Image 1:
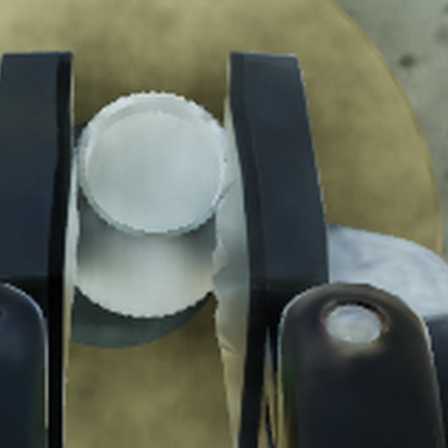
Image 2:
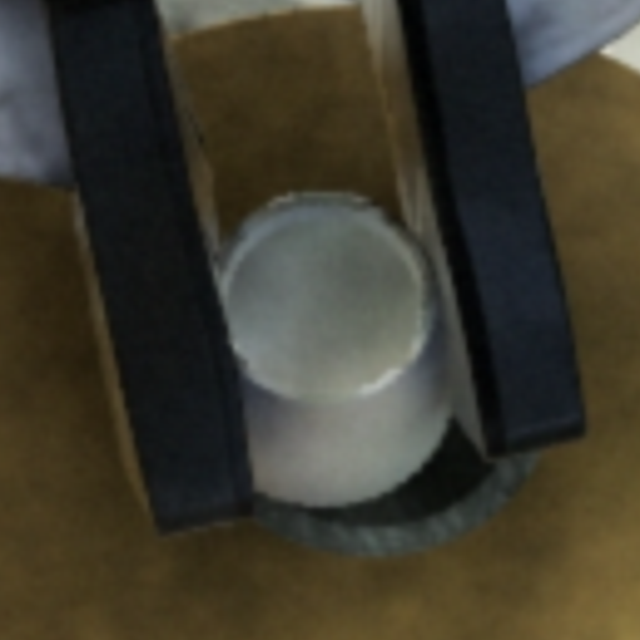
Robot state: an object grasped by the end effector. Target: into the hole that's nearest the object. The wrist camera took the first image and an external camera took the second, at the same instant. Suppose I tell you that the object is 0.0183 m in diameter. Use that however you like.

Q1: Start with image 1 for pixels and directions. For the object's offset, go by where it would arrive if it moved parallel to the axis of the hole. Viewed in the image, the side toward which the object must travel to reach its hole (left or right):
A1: Left
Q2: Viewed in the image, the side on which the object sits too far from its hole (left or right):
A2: Right
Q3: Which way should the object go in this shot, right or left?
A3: It should go left.
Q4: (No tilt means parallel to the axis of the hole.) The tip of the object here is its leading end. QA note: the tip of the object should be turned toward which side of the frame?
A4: Right
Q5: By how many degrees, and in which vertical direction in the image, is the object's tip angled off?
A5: 12° down
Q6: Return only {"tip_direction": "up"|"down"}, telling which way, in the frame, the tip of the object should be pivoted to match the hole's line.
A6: {"tip_direction": "up"}
